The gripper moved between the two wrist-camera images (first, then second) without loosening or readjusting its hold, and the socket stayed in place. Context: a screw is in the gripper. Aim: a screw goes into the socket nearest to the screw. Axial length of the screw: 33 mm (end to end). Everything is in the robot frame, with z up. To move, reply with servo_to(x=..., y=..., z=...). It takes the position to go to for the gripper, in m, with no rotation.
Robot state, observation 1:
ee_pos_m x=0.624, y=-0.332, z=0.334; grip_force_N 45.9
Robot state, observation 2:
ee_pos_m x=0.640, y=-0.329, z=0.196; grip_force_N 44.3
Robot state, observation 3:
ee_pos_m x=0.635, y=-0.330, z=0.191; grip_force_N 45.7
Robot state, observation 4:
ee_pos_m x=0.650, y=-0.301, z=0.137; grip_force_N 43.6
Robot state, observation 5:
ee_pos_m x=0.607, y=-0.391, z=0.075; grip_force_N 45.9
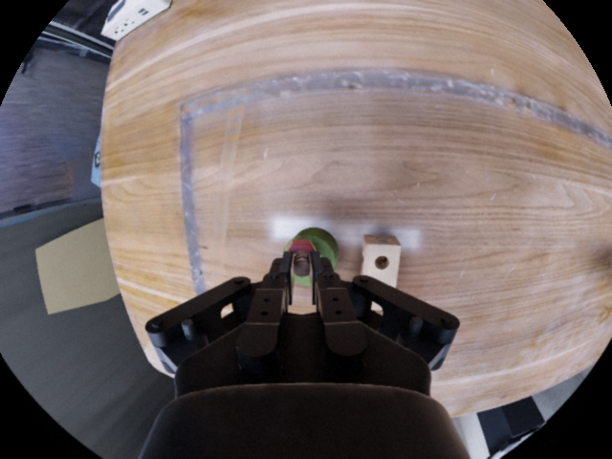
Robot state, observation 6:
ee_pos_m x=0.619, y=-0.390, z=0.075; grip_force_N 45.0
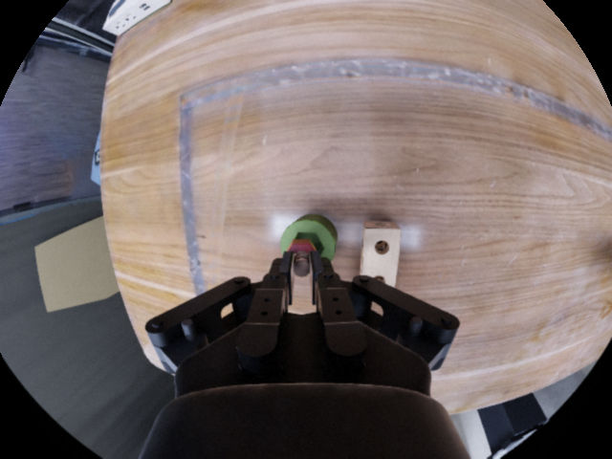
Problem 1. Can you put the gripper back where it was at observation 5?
servo_to(x=0.607, y=-0.391, z=0.075)
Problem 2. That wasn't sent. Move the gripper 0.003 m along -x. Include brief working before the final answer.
Now at x=0.619, y=-0.390, z=0.075
Move by x=-0.003, y=0.000, z=0.000
x: 0.619 - 0.003 = 0.616
y: -0.390 + 0.000 = -0.390
z: 0.075 + 0.000 = 0.075
Answer: servo_to(x=0.616, y=-0.390, z=0.075)
